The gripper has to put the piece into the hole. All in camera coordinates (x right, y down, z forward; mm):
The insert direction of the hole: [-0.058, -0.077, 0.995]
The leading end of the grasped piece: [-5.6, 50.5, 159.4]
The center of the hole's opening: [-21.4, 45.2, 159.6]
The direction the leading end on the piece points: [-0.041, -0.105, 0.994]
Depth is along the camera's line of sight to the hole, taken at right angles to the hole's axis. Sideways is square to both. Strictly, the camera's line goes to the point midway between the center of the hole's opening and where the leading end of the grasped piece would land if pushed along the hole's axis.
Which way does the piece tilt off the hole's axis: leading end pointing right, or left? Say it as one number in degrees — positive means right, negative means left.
1

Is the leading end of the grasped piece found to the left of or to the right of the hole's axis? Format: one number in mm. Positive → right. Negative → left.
16.1

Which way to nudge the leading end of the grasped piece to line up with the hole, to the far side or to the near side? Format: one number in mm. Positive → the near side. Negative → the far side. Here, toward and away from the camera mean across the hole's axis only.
4.1

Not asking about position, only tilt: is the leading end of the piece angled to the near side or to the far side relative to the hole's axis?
Near side
